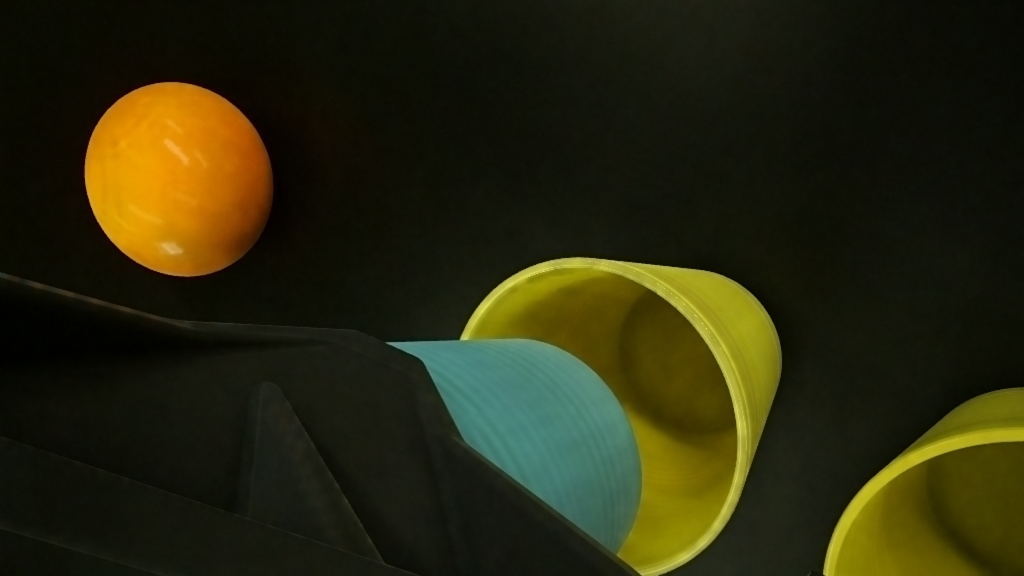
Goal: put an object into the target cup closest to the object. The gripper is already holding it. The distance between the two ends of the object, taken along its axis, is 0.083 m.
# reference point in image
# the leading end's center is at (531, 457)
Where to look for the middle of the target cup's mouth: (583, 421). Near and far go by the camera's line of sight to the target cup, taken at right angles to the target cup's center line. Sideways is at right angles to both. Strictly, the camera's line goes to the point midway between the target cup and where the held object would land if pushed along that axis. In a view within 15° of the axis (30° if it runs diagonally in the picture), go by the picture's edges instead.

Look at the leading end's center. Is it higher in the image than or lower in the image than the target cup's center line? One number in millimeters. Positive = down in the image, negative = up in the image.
1

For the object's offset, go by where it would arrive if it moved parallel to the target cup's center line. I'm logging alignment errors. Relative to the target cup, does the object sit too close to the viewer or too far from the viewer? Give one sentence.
It sits too far from the viewer.
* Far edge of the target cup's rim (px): (479, 485)
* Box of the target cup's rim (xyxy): [457, 268, 735, 571]
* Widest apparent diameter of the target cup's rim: 315 px
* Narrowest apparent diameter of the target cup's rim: 263 px
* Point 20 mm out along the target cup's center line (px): (543, 446)
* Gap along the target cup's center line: 15 mm
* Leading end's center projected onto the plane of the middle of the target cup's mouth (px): (561, 438)
